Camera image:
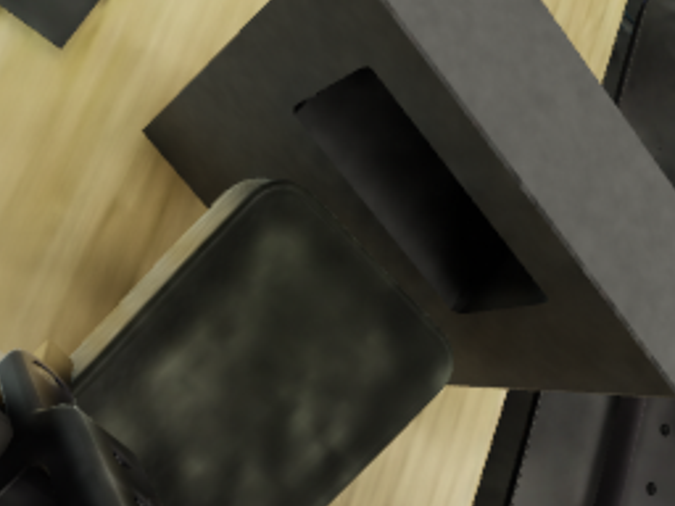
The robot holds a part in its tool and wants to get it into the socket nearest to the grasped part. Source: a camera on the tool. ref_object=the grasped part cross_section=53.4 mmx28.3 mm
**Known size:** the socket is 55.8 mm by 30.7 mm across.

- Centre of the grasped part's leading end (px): [361, 255]
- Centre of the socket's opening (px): [415, 202]
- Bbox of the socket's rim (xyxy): [290, 59, 554, 314]
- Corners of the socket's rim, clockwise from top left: [290, 109], [365, 59], [554, 306], [454, 314]
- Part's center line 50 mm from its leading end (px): [181, 441]
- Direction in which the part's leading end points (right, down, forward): [0.70, -0.71, 0.10]
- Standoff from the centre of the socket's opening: 11.0 mm
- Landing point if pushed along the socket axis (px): [395, 220]
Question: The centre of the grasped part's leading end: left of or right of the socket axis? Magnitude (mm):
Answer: Left, 0.3 mm
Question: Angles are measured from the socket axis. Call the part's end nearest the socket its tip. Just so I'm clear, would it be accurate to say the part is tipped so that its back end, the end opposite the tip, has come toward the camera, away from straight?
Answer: No
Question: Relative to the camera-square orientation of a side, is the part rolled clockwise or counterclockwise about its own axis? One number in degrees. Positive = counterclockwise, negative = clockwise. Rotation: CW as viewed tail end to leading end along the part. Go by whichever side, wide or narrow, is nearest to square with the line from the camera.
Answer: -15
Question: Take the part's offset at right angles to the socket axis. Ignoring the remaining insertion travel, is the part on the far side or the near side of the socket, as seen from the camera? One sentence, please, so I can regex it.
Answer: It is on the far side.
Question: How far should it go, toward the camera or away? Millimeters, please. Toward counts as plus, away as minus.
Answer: +10.4 mm
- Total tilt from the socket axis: 15°
